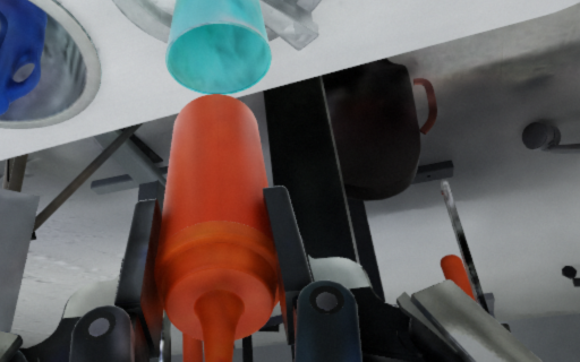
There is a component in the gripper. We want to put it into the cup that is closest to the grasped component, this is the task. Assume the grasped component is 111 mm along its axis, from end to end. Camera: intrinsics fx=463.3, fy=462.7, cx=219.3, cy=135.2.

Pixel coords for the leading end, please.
(215, 131)
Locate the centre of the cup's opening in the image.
(218, 61)
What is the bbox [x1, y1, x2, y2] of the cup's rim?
[168, 23, 268, 93]
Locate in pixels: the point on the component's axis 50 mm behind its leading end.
(217, 203)
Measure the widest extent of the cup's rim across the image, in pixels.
101 px
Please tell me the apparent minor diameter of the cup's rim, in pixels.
70 px
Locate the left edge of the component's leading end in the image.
(173, 132)
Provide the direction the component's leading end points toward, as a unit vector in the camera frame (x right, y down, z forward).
[-0.02, -0.49, 0.87]
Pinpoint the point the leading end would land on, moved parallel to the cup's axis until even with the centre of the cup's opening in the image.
(214, 69)
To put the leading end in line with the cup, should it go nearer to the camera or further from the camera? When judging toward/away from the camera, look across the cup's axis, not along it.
nearer
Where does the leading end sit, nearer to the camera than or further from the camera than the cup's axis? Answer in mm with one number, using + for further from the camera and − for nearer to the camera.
5.0
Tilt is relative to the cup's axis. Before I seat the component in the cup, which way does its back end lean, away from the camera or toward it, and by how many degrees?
Toward the camera, by 26 degrees.
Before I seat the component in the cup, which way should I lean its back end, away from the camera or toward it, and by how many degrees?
Away from the camera, by 26 degrees.
